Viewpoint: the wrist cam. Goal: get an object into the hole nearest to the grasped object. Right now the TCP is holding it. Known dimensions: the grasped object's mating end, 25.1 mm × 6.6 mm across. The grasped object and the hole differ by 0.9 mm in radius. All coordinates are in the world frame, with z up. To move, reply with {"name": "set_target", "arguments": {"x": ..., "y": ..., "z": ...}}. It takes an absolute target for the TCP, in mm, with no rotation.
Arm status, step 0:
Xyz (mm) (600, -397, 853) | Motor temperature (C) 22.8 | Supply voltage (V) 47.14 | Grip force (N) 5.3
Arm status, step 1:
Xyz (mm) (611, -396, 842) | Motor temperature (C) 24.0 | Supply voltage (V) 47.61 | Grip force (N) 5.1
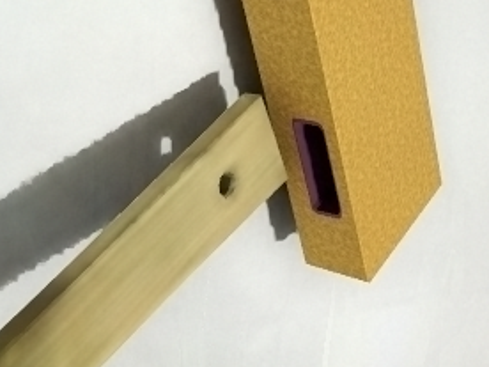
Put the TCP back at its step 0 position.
{"name": "set_target", "arguments": {"x": 600, "y": -397, "z": 853}}

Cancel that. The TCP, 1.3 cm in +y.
{"name": "set_target", "arguments": {"x": 611, "y": -383, "z": 842}}
